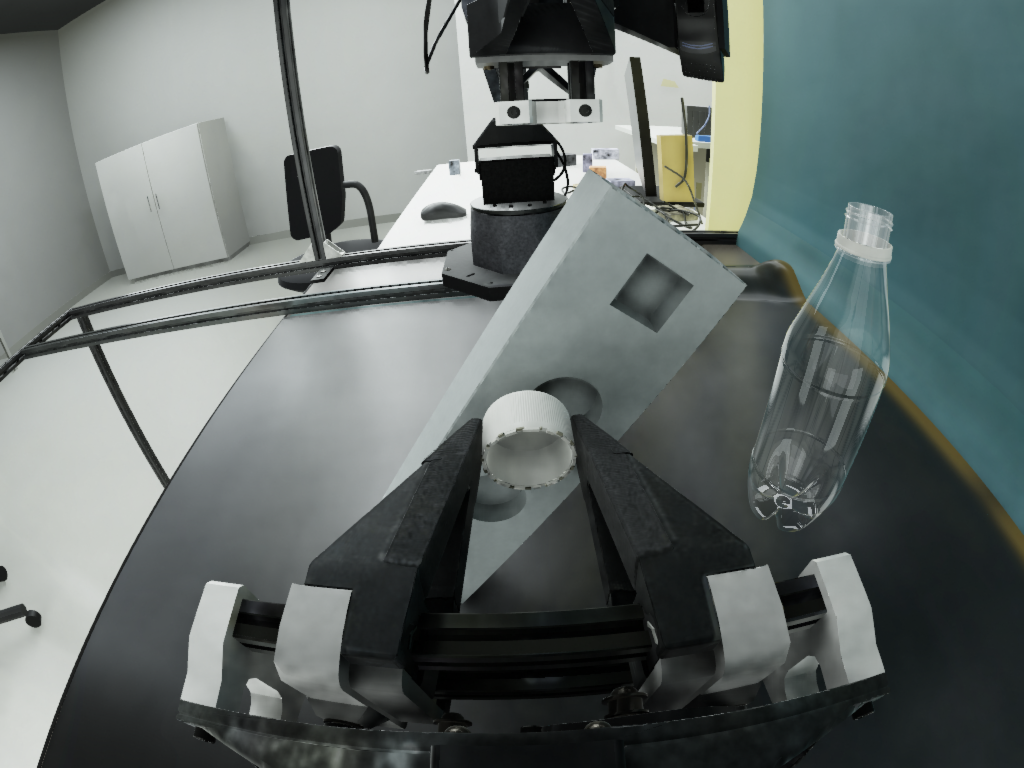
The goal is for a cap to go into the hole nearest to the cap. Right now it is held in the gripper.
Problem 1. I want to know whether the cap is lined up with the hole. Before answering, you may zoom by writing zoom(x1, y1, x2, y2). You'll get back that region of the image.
zoom(410, 270, 720, 580)
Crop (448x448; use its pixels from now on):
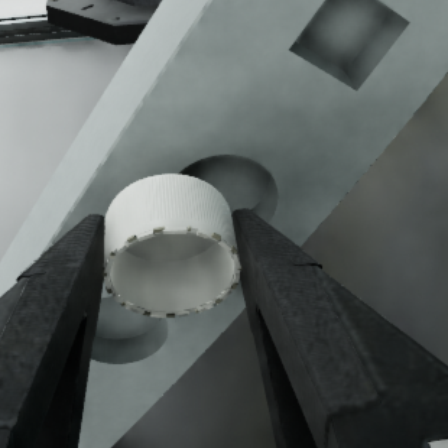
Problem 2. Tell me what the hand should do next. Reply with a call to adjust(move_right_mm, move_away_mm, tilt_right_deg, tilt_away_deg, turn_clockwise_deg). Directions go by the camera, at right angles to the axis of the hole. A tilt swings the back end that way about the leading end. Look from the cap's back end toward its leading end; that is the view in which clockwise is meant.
adjust(13.8, 11.3, 2, -7, 0)
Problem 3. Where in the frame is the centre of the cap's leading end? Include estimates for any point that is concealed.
[167, 217]
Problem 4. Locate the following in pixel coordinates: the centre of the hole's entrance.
[221, 203]
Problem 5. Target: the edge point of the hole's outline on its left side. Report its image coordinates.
[163, 213]
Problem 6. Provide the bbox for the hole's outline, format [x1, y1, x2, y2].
[163, 154, 278, 247]
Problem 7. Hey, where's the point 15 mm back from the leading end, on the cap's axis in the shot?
[171, 265]
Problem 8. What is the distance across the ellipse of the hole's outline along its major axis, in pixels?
116 px
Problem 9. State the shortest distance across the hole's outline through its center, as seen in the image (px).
91 px
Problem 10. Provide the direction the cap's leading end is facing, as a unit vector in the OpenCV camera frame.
[-0.04, -0.66, 0.75]
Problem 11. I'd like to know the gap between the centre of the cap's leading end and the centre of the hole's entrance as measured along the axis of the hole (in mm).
16.3 mm
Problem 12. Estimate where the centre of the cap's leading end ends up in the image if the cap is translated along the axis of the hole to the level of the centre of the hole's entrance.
[163, 178]
